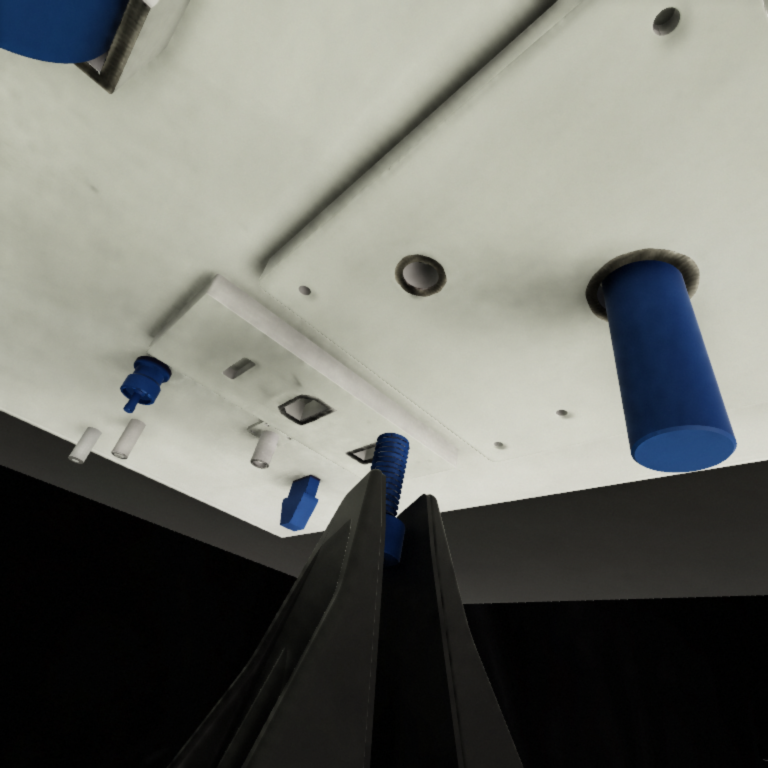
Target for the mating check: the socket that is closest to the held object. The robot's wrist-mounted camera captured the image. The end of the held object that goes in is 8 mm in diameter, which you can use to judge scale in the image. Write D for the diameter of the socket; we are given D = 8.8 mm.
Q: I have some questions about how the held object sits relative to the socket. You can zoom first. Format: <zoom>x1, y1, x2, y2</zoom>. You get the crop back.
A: <zoom>270, 210, 560, 500</zoom>
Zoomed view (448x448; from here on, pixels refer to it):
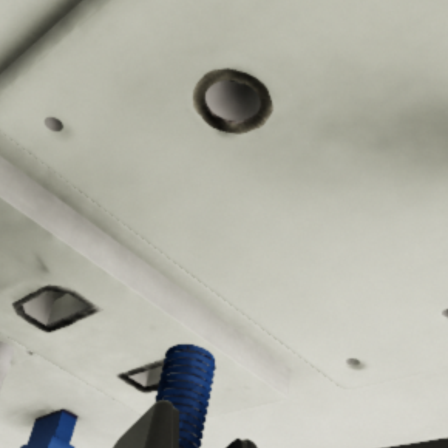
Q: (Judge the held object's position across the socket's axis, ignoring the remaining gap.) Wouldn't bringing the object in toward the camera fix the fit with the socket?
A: Yes
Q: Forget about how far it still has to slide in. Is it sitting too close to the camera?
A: No
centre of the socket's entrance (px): (232, 102)
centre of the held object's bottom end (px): (191, 357)
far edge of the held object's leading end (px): (188, 369)
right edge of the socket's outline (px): (260, 108)
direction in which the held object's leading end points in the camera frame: [0.19, -0.79, 0.58]
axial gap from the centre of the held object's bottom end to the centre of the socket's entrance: 34 mm
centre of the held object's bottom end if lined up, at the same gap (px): (192, 275)
